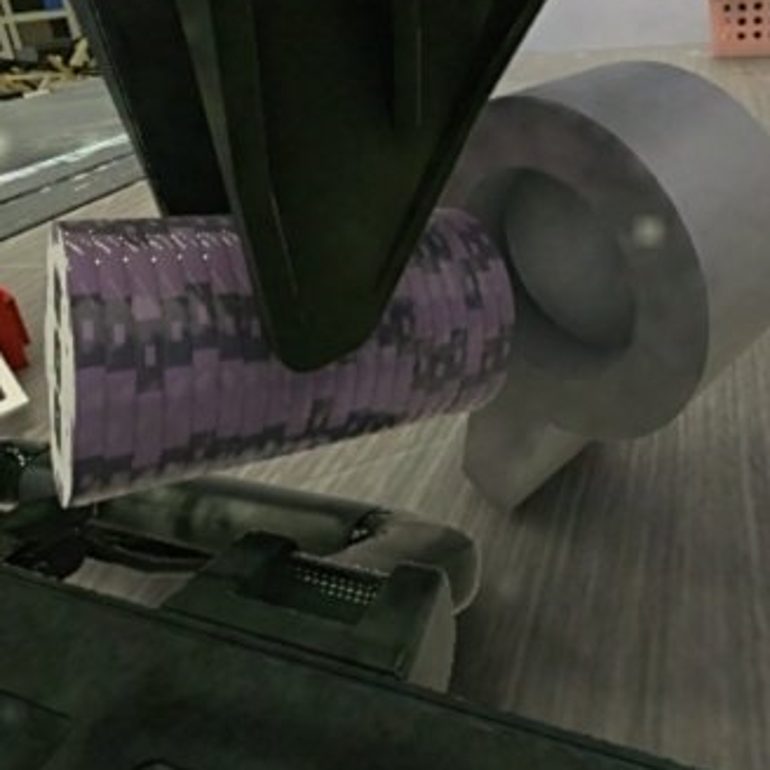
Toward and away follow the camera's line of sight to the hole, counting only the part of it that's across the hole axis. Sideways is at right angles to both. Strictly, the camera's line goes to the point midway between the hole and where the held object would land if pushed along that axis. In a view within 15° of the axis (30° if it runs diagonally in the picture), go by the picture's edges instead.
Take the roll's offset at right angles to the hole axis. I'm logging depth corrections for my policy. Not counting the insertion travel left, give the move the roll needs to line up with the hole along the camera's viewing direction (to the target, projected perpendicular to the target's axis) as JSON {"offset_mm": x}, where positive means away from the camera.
{"offset_mm": -13.6}

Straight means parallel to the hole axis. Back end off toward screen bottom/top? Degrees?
Toward screen top, 17°
